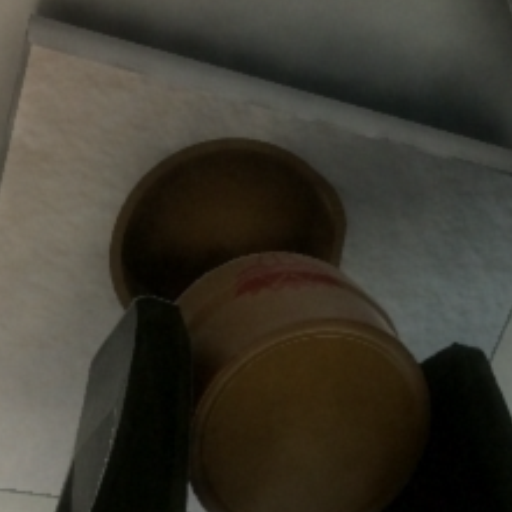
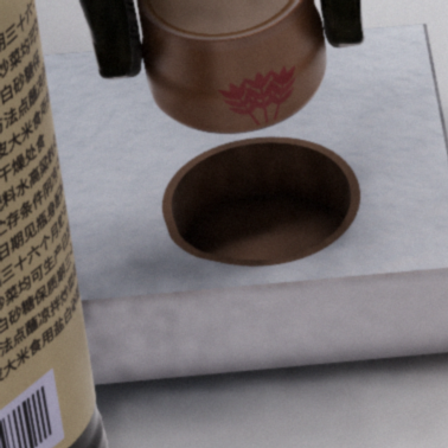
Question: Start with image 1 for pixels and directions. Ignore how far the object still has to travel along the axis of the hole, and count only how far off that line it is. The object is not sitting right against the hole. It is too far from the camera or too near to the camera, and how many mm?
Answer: Too far from the camera, by 5 mm.

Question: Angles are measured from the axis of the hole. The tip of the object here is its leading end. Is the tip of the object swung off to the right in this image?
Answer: No.
